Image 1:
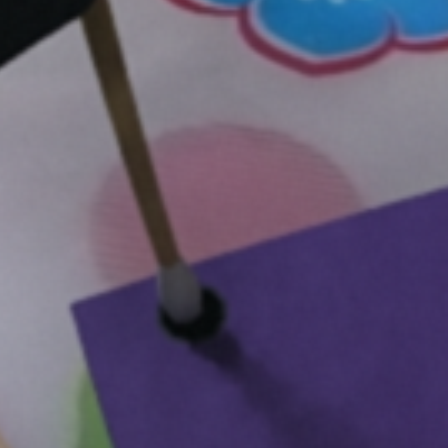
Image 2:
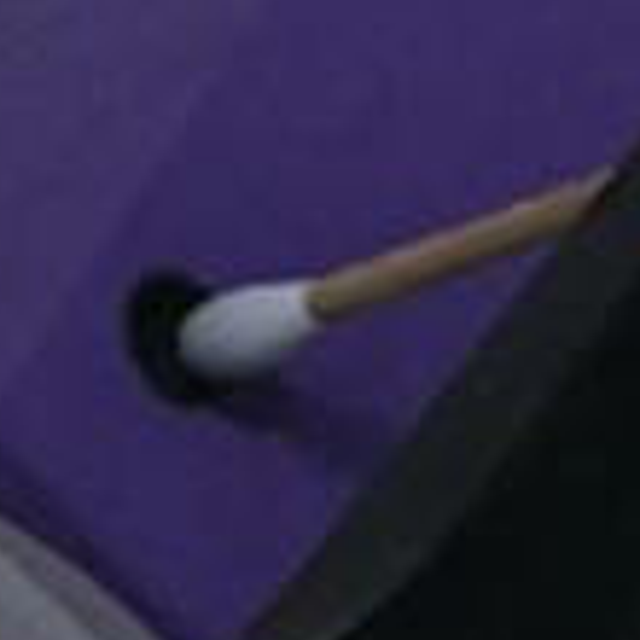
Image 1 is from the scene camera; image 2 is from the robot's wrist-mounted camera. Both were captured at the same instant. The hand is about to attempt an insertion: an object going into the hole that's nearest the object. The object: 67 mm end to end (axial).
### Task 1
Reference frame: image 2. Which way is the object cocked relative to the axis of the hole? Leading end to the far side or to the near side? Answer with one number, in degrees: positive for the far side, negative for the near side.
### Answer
5
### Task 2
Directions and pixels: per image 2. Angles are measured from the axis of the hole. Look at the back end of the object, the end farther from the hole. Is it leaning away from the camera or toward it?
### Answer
Toward it
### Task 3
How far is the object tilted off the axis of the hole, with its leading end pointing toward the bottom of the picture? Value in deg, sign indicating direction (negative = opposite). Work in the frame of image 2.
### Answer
-2
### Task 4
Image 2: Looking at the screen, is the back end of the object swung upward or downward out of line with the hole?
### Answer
downward
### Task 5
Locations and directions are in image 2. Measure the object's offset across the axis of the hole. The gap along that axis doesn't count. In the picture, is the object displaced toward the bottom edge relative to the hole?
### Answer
Yes
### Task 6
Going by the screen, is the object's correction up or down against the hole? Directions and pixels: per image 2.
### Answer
The correction is up on the screen.
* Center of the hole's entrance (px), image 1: (191, 312)
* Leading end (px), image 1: (187, 315)
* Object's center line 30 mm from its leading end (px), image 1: (116, 92)
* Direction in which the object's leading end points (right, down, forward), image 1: [-0.03, 0.54, 0.84]
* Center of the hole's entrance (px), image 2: (181, 340)
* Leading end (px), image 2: (190, 352)
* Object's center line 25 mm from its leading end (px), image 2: (552, 218)
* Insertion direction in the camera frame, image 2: [-0.80, 0.32, 0.51]
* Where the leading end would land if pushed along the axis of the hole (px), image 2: (183, 355)
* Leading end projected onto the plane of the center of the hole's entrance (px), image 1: (188, 318)
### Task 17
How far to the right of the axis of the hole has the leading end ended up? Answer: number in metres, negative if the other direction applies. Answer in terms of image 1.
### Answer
-0.0005
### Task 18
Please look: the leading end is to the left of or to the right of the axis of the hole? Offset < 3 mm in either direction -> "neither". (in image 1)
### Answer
neither
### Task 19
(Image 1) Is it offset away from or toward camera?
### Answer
Toward
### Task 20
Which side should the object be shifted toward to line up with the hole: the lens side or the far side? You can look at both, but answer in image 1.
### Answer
the far side
